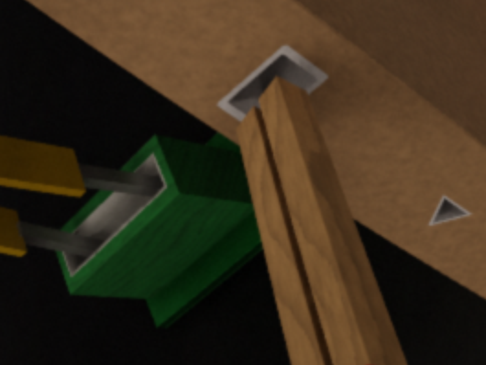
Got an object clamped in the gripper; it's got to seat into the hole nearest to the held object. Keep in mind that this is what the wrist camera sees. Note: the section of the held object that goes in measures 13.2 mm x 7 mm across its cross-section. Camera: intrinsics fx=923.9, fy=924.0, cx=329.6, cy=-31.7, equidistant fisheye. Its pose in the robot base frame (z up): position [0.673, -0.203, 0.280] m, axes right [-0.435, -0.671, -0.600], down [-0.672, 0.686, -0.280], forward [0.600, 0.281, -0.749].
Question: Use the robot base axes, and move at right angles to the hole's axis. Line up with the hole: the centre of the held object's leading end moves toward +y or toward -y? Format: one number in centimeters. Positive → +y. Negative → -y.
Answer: 0.13
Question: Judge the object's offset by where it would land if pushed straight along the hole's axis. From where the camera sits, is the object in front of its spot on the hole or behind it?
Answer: in front
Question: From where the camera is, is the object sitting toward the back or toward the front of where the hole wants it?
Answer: front
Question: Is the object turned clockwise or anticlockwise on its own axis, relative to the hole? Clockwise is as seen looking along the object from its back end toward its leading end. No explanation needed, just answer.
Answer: Anticlockwise
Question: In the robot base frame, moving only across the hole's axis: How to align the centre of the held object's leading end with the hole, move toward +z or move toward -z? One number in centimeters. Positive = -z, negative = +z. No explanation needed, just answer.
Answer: 0.16
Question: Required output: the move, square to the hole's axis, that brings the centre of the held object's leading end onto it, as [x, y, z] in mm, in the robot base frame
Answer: [-0.7, 1.3, -1.6]
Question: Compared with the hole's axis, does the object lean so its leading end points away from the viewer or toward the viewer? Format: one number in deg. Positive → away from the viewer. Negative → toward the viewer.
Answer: 6.6
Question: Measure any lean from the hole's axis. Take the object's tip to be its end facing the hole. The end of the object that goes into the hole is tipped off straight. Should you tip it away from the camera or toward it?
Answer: toward
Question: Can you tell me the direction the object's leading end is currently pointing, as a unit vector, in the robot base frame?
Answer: [0.90, 0.11, -0.43]
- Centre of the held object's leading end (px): (271, 110)
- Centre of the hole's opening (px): (272, 90)
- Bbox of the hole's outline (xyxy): [226, 53, 318, 126]
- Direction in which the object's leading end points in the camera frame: [-0.21, -0.41, 0.89]
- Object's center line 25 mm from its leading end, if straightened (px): (277, 210)
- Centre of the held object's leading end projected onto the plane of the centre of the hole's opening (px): (269, 82)
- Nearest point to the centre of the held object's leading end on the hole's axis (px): (274, 119)
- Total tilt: 9.7°
